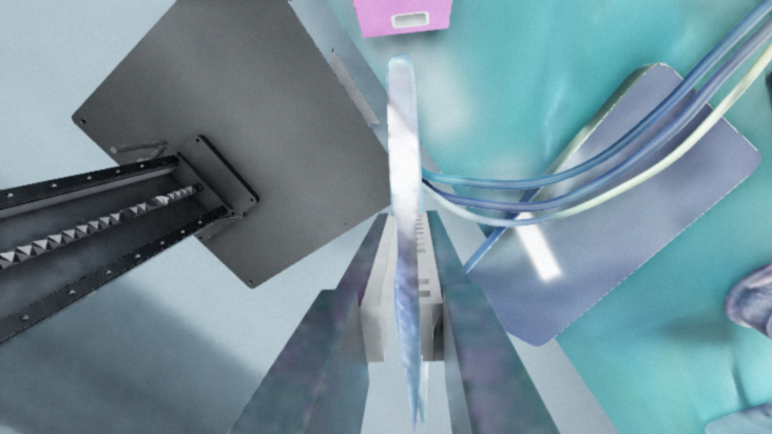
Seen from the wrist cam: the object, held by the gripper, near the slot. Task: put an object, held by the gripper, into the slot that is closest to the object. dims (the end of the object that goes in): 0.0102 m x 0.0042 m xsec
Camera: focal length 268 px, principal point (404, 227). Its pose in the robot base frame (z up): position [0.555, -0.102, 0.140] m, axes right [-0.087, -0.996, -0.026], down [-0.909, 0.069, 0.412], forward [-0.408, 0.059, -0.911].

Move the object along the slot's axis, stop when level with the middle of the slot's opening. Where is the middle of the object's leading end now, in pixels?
(396, 14)
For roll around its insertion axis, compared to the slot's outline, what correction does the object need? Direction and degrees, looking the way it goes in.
Clockwise 9°
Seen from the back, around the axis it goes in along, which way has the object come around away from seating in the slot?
Counterclockwise
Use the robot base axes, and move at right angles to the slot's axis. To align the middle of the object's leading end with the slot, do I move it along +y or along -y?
-y
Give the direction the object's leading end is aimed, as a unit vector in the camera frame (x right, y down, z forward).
[-0.06, -1.00, 0.00]
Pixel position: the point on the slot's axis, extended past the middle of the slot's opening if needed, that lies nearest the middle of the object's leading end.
(413, 60)
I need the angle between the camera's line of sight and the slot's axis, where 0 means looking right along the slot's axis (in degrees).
53°
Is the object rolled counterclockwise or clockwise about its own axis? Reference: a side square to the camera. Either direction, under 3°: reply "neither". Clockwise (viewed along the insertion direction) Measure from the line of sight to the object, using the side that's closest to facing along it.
Counterclockwise
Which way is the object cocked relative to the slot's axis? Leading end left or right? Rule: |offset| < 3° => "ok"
ok
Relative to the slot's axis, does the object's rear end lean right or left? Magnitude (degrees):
Left, 1°
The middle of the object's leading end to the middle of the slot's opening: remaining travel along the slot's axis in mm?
14.7 mm
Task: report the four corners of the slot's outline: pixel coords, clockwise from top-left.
(394, 16), (426, 12), (426, 23), (395, 27)
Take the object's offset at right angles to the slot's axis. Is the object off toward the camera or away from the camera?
toward the camera
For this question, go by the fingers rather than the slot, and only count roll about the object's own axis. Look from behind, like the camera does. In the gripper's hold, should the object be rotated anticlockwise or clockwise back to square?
It should be rotated clockwise by 10 degrees.
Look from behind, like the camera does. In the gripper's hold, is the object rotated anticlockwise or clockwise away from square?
It's rotated anticlockwise by 10 degrees.
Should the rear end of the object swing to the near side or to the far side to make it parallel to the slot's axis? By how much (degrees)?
Far side, 1°
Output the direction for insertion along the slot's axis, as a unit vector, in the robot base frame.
[0.92, 0.00, -0.40]
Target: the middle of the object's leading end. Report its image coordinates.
(399, 56)
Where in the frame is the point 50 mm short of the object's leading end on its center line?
(407, 198)
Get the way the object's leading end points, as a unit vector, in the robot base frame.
[0.91, -0.01, -0.41]
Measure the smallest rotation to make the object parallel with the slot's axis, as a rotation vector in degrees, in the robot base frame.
[0, -1, 1]
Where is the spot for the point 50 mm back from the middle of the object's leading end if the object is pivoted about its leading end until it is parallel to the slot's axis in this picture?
(408, 198)
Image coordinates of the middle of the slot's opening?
(410, 20)
